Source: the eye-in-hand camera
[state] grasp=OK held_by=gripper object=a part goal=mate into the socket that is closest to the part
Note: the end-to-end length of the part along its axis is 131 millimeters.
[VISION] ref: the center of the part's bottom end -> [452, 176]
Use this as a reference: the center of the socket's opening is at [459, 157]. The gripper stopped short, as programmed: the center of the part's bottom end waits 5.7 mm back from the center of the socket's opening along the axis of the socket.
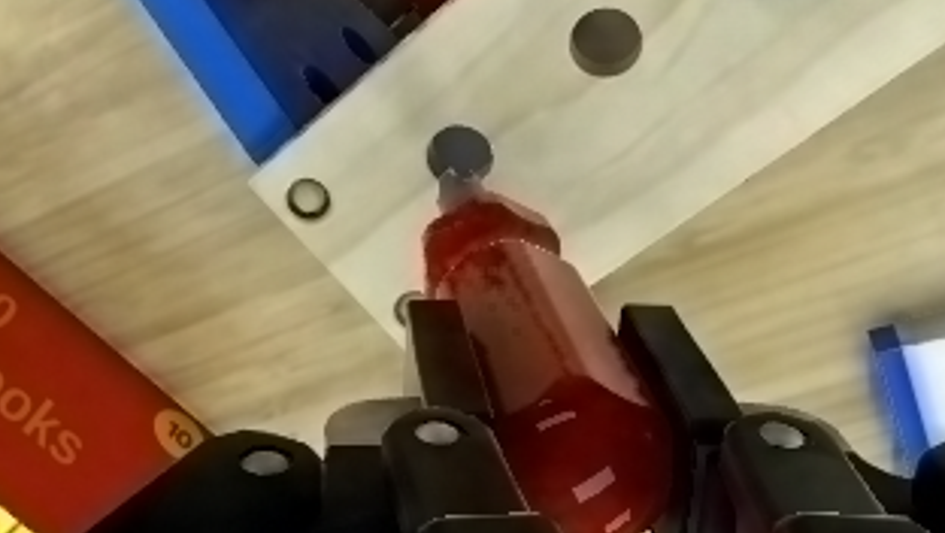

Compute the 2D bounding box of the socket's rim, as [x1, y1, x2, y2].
[426, 125, 492, 187]

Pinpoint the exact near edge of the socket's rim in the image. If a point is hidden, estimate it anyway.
[470, 127]

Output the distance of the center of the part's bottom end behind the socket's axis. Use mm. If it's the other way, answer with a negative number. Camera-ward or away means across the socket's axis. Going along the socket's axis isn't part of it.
+2.5

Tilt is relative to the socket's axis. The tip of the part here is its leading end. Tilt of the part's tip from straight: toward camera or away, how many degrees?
Away, 10.5°

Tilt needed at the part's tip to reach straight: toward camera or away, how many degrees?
Toward, 10.5°

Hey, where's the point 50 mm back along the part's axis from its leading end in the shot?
[484, 253]

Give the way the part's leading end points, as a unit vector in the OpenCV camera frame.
[-0.03, -0.34, 0.94]

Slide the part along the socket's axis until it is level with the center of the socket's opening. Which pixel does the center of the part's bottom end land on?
[456, 167]

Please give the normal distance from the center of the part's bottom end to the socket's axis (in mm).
2.5 mm
